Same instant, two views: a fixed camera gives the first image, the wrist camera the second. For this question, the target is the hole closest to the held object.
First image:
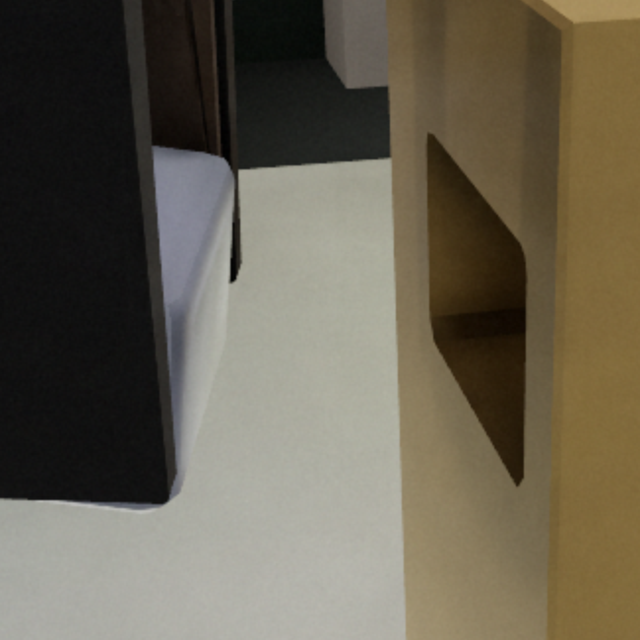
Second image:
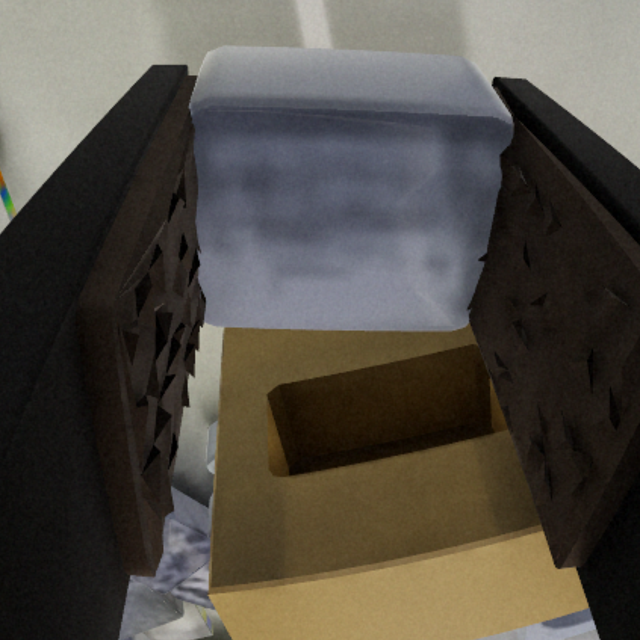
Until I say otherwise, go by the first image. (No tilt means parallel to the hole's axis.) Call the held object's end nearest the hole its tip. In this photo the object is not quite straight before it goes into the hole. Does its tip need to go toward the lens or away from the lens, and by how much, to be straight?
Away from the lens, 9.2°
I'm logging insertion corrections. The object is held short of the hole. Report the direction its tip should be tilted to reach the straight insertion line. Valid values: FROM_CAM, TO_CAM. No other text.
FROM_CAM
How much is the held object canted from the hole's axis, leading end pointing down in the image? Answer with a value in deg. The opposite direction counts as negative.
12.6
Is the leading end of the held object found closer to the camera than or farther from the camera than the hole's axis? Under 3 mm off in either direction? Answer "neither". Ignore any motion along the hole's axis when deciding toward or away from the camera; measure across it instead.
closer
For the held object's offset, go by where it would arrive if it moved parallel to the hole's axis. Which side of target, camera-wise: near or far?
Near.
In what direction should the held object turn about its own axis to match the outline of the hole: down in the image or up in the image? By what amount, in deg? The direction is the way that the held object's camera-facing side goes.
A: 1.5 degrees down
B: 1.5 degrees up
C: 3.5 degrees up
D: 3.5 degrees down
C
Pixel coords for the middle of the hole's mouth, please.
(471, 299)
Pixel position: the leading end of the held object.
(209, 327)
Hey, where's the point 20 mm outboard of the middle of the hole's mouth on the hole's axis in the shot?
(230, 323)
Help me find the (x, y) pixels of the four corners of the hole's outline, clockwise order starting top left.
(425, 125), (527, 251), (523, 498), (430, 334)
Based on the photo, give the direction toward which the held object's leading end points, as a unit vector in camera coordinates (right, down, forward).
[0.99, 0.12, 0.05]
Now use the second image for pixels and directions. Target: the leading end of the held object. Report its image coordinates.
(331, 287)
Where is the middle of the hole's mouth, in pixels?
(386, 407)
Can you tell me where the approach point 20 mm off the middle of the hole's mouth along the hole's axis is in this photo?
(366, 288)
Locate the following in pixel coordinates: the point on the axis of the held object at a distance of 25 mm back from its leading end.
(347, 95)
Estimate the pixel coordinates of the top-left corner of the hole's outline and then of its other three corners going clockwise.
(266, 386), (484, 341), (525, 425), (269, 479)
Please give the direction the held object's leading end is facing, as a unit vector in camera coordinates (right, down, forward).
[-0.03, 0.85, 0.53]
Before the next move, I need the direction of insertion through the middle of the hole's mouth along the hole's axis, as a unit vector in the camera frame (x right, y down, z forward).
[0.20, 0.89, 0.40]
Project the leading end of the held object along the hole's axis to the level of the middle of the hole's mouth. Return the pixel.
(358, 420)
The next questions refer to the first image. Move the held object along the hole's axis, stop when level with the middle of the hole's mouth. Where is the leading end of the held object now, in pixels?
(483, 299)
